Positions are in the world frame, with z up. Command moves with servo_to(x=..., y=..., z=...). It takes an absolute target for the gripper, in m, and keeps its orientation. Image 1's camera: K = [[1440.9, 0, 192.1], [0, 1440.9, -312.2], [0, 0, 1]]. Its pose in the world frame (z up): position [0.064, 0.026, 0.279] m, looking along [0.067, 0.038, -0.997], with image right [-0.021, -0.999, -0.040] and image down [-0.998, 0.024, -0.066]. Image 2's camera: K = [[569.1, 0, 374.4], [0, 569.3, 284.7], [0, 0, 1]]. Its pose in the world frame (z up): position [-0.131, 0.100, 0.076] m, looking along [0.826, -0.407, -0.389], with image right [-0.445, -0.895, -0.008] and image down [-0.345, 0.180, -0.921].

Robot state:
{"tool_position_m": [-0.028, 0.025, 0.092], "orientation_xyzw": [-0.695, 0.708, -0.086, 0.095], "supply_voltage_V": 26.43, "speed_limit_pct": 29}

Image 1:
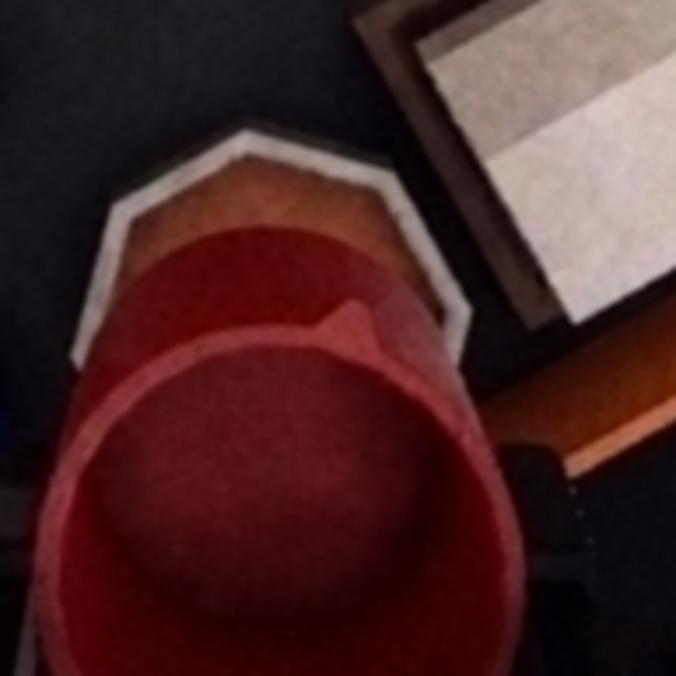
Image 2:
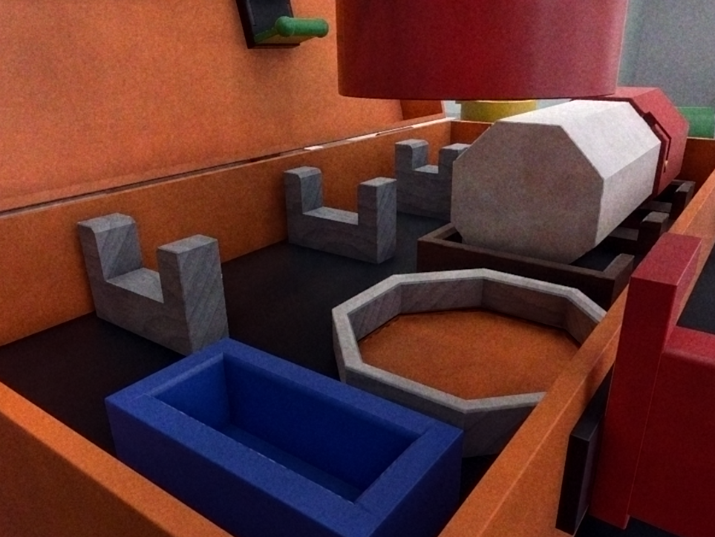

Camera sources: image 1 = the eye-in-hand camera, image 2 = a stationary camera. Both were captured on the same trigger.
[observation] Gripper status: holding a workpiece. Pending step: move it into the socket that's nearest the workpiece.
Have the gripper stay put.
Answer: servo_to(x=-0.028, y=0.025, z=0.092)

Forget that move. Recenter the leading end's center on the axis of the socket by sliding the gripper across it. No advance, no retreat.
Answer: servo_to(x=-0.034, y=0.024, z=0.092)
